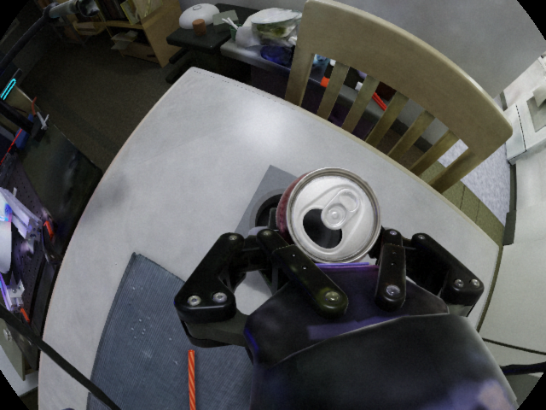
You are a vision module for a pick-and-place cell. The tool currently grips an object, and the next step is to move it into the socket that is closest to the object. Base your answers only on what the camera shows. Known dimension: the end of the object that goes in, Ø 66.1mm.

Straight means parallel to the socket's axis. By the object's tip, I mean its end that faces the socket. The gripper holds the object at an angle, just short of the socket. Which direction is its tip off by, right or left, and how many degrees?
Right, 3.7 degrees
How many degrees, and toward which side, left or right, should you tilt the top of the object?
3.7 degrees, right
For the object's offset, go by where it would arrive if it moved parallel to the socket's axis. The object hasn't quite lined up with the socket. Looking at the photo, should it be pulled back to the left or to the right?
It should be pulled back to the left.
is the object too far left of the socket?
no
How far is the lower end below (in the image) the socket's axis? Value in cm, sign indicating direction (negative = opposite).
1.09
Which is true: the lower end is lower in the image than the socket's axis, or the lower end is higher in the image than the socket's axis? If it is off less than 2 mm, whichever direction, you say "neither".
lower
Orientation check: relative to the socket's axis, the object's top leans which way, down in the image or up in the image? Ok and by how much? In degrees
down, 1.8°
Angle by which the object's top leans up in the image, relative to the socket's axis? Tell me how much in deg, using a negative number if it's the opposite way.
-1.8
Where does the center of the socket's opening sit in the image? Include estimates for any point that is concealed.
(285, 223)
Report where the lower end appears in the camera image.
(309, 232)
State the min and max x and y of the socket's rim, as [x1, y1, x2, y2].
[255, 193, 315, 253]
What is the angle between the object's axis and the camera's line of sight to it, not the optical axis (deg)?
8.5°
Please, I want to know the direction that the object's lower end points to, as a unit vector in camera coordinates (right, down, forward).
[0.04, 0.20, 0.98]
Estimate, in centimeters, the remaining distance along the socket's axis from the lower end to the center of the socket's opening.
Can't tell exactly from nearly end-on: roughly 0.00 to 1.30 cm. A side view would settle it.
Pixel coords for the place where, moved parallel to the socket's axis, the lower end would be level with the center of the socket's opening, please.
(308, 233)
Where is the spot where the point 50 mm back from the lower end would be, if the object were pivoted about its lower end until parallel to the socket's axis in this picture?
(320, 226)
